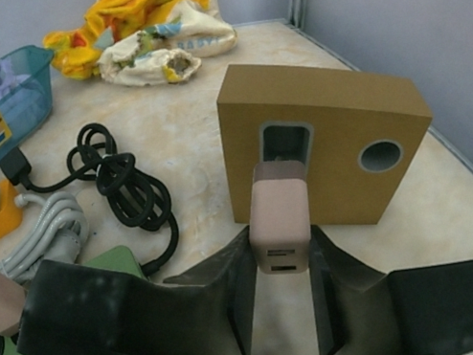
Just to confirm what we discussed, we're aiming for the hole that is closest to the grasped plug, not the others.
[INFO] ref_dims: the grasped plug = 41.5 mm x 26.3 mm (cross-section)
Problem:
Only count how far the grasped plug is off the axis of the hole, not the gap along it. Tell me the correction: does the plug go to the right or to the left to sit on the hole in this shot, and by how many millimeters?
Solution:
To the right, 2.6 millimeters

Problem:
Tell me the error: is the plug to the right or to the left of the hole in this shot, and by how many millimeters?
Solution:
To the left, 2.6 millimeters

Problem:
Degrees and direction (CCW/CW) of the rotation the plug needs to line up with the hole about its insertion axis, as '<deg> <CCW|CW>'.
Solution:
6 CW

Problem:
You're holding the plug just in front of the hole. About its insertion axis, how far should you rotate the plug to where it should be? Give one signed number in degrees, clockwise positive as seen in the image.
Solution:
+6°
